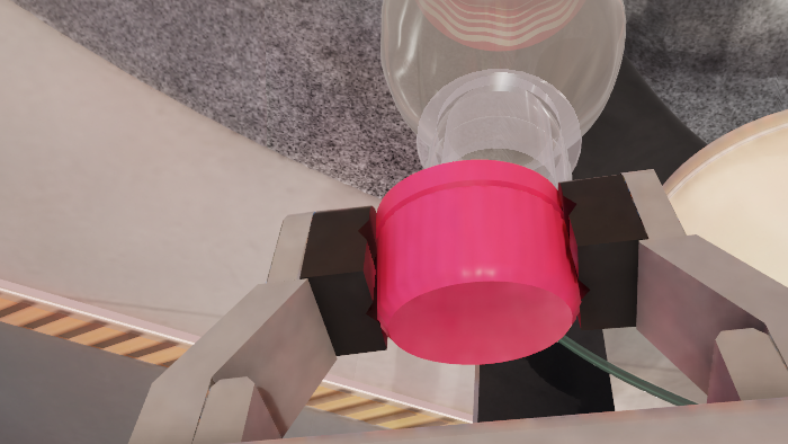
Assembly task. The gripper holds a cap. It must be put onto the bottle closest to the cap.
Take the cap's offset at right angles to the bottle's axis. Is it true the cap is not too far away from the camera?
Yes
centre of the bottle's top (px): [496, 197]
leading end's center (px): [469, 219]
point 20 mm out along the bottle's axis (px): [495, 277]
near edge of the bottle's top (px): [500, 138]
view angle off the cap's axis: 55°
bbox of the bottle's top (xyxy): [426, 138, 569, 250]

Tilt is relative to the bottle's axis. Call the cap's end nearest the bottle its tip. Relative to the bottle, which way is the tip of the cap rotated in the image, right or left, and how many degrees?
Left, 7 degrees

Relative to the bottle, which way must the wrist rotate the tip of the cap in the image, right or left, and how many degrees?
Right, 7 degrees
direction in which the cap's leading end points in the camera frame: [-0.02, -0.76, 0.65]
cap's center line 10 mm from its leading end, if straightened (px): [466, 261]

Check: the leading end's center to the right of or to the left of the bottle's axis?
left

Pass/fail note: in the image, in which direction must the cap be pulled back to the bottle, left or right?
Right
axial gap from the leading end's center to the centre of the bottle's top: 10 mm
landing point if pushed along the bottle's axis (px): [471, 183]
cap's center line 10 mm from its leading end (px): [474, 272]

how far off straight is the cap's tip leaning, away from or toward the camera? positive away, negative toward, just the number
-15°

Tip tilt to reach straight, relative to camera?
15° away from the camera.
